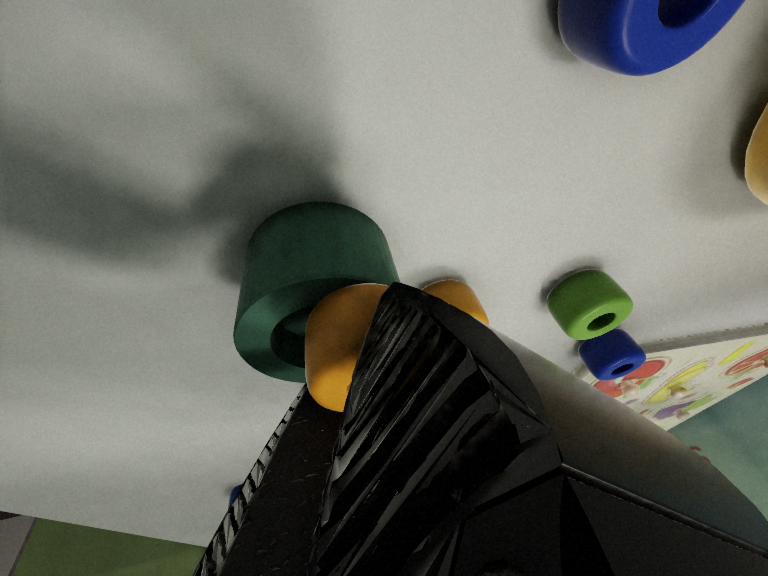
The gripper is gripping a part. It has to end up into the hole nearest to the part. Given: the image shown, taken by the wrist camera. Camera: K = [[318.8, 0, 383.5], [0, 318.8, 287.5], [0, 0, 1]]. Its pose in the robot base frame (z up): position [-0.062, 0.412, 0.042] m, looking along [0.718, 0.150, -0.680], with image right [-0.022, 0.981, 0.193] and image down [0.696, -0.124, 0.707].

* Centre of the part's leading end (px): [361, 317]
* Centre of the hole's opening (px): [328, 339]
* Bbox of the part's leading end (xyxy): [307, 279, 412, 347]
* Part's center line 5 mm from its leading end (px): [364, 333]
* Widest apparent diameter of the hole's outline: 112 px
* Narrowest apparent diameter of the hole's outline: 65 px
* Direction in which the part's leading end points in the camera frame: [-0.18, -0.72, 0.67]
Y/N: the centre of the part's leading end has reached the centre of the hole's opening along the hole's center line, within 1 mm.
Yes
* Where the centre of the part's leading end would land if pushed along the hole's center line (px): [361, 316]
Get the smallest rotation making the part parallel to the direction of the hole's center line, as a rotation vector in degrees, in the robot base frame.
[-1, -1, 0]
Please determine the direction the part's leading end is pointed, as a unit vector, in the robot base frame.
[-0.01, 0.01, -1.00]
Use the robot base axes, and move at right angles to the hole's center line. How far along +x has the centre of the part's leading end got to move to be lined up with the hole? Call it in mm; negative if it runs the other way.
8
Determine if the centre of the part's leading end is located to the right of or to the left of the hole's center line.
Right
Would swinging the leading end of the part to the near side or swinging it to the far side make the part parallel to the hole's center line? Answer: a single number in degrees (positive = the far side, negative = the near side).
1
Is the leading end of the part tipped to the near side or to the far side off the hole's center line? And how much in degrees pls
1 degree to the near side
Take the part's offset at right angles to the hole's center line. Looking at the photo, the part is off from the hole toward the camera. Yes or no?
Yes
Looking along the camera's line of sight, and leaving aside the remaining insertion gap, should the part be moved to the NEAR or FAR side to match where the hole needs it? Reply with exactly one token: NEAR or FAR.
FAR
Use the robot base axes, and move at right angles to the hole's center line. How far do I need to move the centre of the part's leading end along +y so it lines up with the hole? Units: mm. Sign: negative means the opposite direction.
-9
